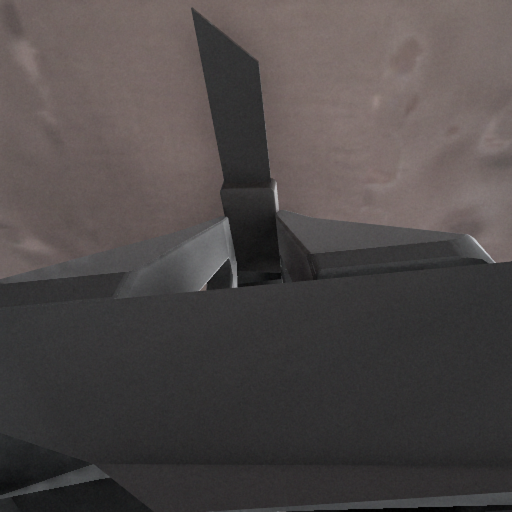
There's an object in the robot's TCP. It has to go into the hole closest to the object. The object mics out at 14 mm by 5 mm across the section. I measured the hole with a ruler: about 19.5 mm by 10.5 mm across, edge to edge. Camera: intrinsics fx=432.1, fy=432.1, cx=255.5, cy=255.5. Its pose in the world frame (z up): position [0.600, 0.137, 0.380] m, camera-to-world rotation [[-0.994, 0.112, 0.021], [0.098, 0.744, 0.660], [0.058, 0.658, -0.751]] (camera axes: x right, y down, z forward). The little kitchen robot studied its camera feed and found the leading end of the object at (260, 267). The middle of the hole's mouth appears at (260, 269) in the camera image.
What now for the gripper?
Roll the object 11 degrees anticlockwise, as seen from its back end. Then slide it straight in.

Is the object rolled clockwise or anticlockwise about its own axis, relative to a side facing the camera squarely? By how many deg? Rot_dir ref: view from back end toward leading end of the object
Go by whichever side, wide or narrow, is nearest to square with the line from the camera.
13 degrees clockwise

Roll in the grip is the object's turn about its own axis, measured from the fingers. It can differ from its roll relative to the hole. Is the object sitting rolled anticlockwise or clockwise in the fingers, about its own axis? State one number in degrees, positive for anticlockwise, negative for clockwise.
-9

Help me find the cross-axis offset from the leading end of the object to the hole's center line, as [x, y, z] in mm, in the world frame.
[-0.2, 0.0, -0.6]

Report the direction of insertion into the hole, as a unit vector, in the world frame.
[0.00, 1.00, 0.00]

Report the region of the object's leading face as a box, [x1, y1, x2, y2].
[235, 261, 284, 273]

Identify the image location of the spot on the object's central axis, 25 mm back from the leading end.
(249, 199)

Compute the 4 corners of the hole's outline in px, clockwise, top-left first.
(228, 261), (290, 254), (295, 277), (229, 284)

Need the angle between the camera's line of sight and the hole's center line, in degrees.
47

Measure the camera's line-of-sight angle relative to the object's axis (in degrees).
46

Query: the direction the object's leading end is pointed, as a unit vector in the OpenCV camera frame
[0.11, 0.73, 0.67]

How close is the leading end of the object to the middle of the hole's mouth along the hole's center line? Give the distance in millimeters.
1.3 mm

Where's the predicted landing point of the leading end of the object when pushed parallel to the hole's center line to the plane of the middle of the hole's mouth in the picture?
(260, 270)

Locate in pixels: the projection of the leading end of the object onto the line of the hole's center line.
(260, 266)

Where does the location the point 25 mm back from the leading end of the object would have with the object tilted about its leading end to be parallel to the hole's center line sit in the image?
(251, 197)
